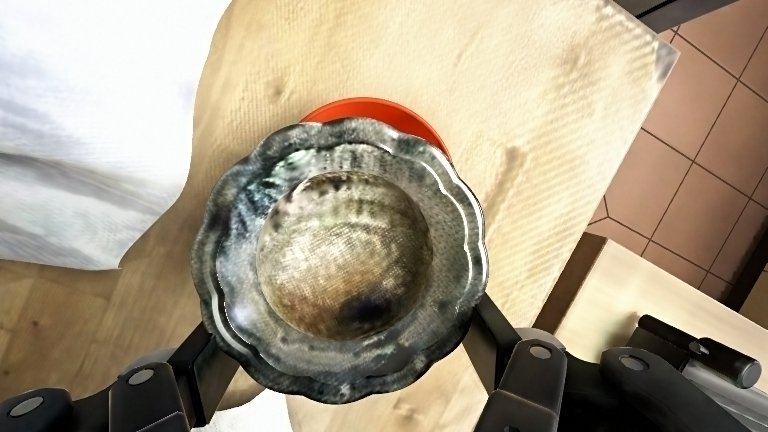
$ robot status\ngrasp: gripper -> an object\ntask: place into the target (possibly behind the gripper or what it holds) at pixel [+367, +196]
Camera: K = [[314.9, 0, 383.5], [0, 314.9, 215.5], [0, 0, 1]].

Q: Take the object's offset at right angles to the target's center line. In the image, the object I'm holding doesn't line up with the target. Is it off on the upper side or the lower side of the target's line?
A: lower
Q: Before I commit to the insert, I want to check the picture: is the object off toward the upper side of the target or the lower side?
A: It's off toward the lower side in the picture.
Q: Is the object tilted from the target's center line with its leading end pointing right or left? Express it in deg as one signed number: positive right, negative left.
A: +1
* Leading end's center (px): (346, 246)
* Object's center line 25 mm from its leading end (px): (348, 264)
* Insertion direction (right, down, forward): [-0.16, -0.16, 0.98]
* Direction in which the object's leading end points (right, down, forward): [-0.14, -0.14, 0.98]
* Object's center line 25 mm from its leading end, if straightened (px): (349, 266)
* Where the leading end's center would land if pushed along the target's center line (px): (346, 245)
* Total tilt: 1°
